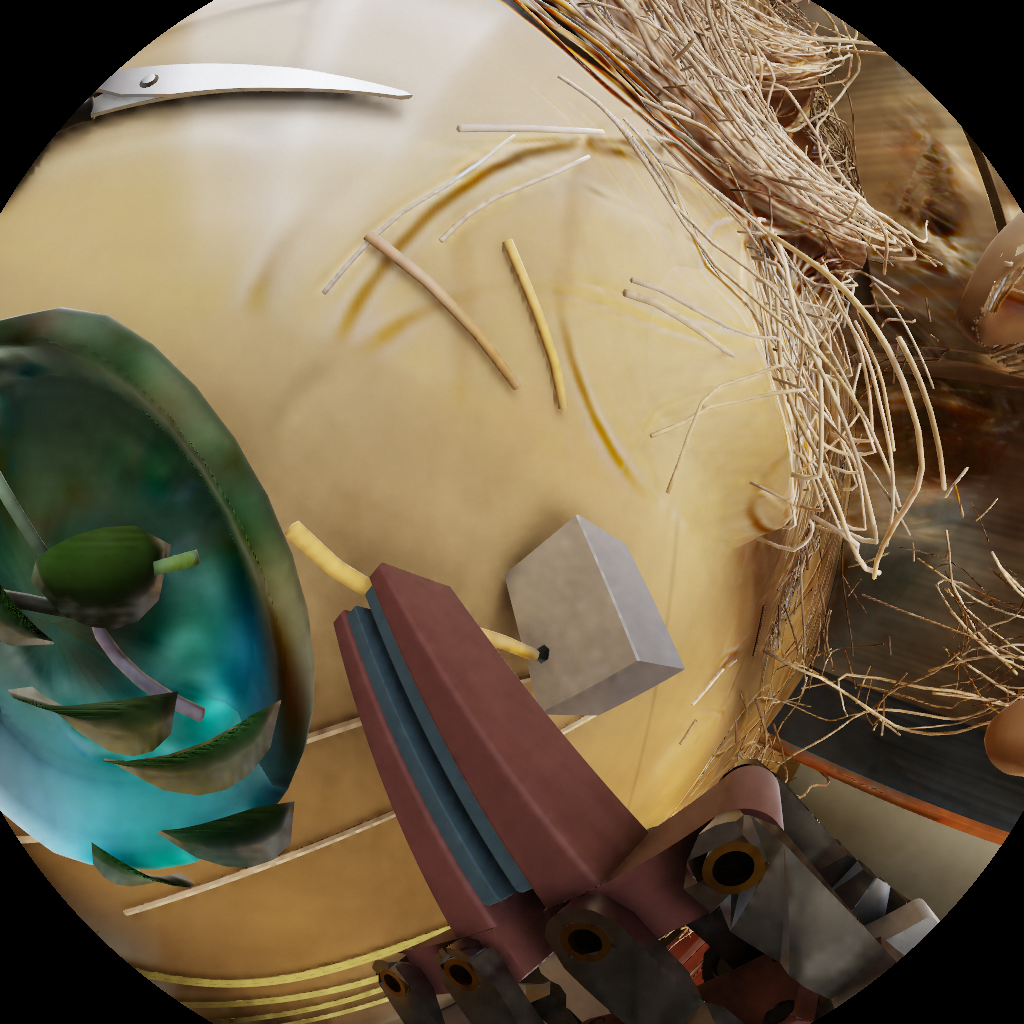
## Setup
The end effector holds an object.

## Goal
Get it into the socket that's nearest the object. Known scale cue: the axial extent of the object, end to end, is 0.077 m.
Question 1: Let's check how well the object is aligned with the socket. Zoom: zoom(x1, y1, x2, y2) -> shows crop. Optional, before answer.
zoom(460, 580, 580, 700)
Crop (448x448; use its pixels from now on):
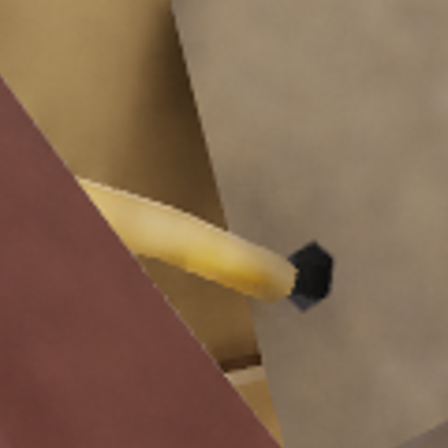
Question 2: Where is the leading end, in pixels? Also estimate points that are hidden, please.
(278, 280)
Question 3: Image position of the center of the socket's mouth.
(308, 276)
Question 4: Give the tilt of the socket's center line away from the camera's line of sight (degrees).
43
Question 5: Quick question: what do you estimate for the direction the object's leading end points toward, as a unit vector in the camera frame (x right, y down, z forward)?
[0.63, 0.48, 0.61]
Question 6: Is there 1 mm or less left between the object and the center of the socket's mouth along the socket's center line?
yes
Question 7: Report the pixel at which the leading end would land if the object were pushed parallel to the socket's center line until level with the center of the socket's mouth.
(281, 281)
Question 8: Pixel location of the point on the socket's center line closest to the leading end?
(305, 275)
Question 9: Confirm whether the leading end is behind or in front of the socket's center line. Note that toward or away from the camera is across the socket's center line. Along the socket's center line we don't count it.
behind
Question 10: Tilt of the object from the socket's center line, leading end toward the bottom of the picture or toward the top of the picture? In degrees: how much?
6 degrees down
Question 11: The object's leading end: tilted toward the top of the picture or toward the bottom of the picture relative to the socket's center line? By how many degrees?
6 degrees down
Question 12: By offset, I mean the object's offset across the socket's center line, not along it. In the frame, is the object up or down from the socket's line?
It's down from the line in the frame.
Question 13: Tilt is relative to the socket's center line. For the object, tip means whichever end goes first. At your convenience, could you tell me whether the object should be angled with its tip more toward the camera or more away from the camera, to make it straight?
Toward
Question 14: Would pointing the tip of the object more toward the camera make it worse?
No
